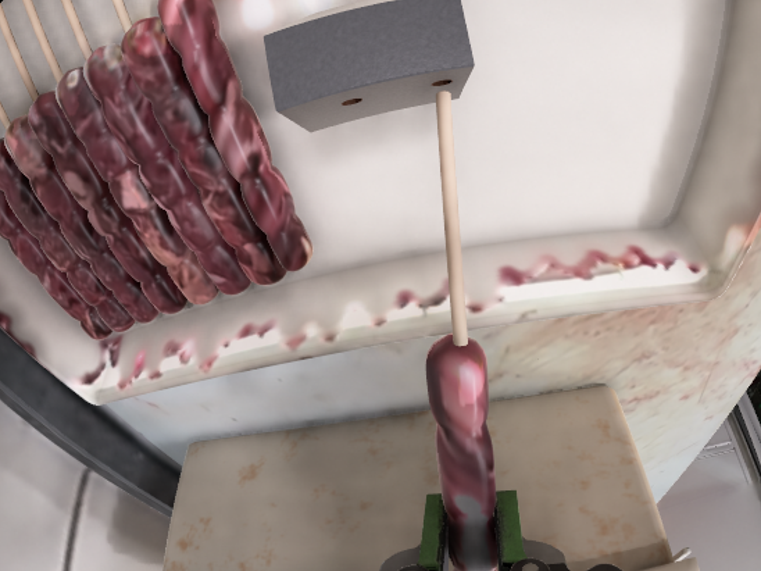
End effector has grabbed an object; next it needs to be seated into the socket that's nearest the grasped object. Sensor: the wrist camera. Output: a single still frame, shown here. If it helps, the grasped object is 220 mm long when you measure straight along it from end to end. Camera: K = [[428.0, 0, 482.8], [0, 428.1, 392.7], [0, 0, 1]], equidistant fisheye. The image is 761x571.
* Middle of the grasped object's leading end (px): (442, 92)
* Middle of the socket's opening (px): (442, 82)
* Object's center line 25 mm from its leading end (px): (448, 176)
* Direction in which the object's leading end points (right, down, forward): [-0.06, -0.94, -0.33]
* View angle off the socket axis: 75.1 deg
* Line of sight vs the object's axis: 69.1 deg
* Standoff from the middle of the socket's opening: 3 mm
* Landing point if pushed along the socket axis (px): (440, 83)
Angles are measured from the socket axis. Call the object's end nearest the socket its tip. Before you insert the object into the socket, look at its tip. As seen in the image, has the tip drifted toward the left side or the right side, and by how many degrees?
The right side, 6.7 degrees
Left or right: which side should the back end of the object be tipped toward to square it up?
Right
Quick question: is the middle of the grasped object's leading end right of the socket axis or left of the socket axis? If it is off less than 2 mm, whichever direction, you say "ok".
ok
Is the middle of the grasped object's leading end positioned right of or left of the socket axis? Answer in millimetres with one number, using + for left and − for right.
0
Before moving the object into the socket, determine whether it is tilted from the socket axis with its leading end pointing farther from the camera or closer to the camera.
Farther
